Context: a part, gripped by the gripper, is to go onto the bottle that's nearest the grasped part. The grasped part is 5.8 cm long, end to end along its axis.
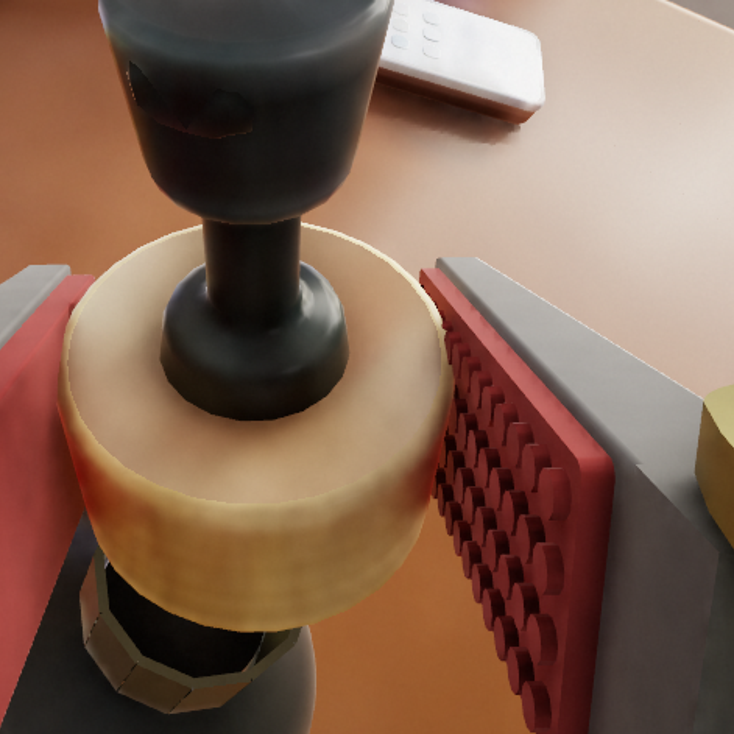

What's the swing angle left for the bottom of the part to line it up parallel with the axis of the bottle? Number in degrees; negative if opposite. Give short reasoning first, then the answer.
Bottom at (257, 478)
50 mm back along its center line: (248, 80)
If it were straight, that would be at (456, 185)
The difference has a component of 193.0 px left
At about 14.1 px/mm, that's 193.0 / 14.1 = 13.7 mm
Its top leans asin(13.7 / 50) = 16° that way, so its bottom points right
Answer: 16
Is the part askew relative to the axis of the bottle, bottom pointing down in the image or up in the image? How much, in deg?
down, 10 deg
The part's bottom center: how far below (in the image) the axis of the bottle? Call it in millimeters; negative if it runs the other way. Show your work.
Bottom at (257, 478), bottle at (205, 573)
Gap along the axis ≈ 34.5 mm
Pushed straight on, it lands at (192, 573)
Its miss has a component of 1.7 px down in the image
Scale that way ≈ 6.88 px/mm
Offset = 1.7 / 6.88 = 0.2 mm
Answer: 0.2
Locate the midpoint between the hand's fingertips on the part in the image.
(254, 364)
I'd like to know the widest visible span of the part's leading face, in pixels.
339 px
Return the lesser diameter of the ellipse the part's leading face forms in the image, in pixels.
284 px
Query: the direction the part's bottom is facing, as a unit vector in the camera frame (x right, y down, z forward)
[0.01, 0.64, 0.77]
